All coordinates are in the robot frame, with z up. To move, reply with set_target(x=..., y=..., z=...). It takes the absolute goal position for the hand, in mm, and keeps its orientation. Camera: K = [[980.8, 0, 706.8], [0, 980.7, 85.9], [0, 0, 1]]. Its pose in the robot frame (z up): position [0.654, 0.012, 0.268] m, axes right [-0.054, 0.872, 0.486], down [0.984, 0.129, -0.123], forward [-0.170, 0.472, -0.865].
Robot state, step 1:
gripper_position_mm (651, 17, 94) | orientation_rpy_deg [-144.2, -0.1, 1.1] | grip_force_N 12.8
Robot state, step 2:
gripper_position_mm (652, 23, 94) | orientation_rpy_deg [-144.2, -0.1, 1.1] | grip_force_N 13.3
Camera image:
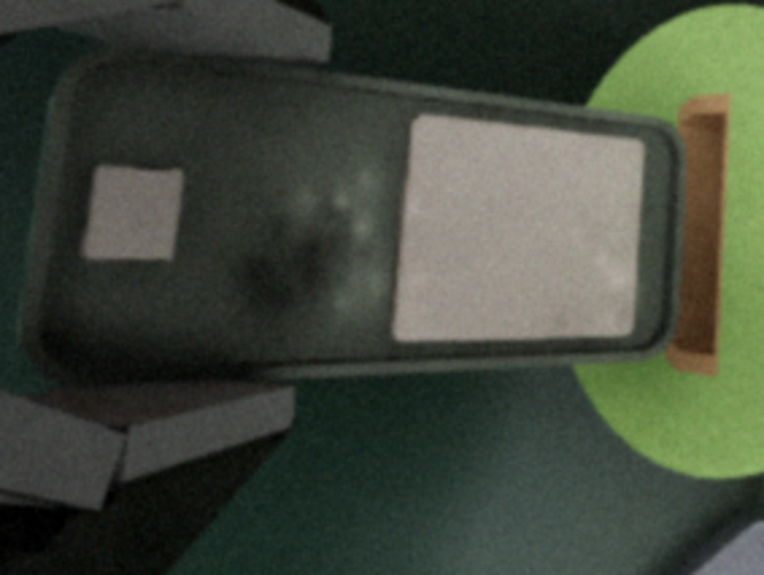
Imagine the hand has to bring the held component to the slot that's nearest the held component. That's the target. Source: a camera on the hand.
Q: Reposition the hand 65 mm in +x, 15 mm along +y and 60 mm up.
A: set_target(x=717, y=38, z=154)

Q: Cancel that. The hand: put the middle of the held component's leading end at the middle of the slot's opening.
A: set_target(x=650, y=28, z=97)
